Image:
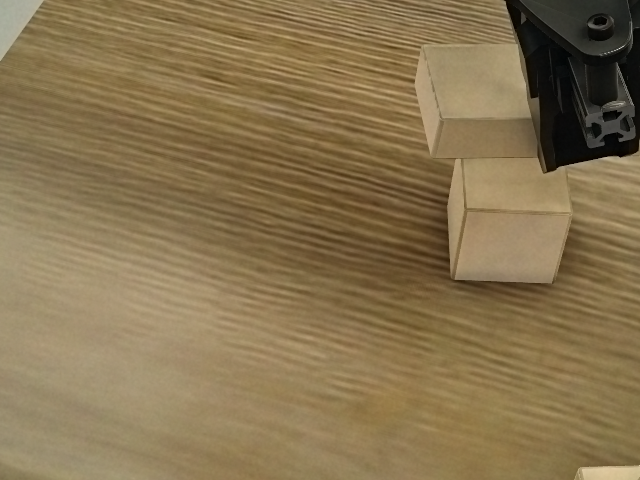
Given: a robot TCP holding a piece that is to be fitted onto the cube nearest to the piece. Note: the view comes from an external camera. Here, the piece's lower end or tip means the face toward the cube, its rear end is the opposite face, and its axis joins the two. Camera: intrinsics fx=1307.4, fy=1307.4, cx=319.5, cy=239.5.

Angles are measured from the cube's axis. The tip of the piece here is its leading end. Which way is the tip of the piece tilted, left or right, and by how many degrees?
Left, 3 degrees

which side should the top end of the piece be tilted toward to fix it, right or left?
left

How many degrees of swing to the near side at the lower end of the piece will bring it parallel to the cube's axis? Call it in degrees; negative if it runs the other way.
-1

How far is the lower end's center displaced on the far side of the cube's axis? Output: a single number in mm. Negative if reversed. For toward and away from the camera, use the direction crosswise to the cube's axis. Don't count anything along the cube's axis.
-5.4

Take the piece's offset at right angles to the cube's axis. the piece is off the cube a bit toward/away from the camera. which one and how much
toward, 5.4 mm

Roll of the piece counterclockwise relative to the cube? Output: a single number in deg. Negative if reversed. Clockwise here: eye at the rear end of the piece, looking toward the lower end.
7

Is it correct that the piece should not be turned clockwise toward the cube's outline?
No

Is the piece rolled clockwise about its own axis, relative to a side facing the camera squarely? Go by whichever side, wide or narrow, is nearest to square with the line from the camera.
No

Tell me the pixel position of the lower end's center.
[535, 119]

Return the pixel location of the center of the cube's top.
[515, 173]

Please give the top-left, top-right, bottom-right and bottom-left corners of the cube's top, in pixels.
[457, 134], [564, 139], [575, 214], [463, 210]

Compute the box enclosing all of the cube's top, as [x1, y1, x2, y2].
[457, 134, 575, 214]

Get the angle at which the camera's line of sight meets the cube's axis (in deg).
45°

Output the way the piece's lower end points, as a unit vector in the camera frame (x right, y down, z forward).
[-0.09, 0.66, 0.75]

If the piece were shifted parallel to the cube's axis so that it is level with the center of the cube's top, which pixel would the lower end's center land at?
[519, 188]
